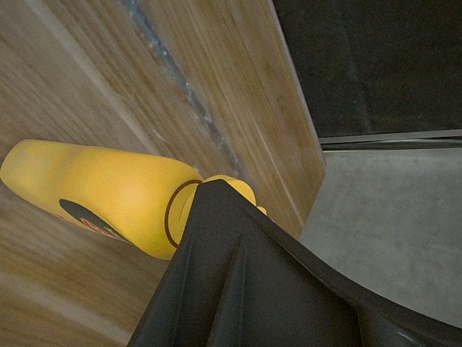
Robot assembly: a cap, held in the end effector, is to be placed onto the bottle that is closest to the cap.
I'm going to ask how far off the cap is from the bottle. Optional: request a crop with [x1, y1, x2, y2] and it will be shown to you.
[120, 120, 280, 280]
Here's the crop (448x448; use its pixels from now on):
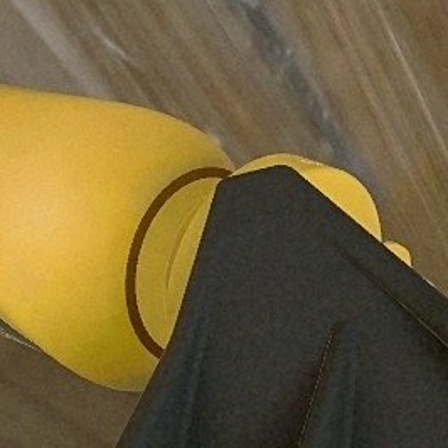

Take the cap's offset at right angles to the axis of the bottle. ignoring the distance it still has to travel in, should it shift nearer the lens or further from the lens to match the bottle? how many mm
further from the lens, 16.2 mm

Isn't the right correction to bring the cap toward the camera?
No

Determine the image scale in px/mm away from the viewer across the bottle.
3.4

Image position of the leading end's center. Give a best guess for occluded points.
[261, 270]

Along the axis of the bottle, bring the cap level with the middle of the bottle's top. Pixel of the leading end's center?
[177, 250]

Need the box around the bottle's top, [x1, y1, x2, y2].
[163, 182, 290, 364]

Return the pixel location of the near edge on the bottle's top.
[167, 257]

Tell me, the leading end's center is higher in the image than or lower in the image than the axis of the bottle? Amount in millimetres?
higher, 1.8 mm

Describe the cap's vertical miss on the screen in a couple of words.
Too far up

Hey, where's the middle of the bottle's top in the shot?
[232, 273]

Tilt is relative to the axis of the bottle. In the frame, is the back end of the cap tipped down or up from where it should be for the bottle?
down

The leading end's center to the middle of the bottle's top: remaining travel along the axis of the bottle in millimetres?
20.2 mm

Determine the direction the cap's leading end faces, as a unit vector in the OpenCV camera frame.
[-0.73, -0.24, 0.64]

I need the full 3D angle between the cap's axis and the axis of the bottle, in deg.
9 degrees
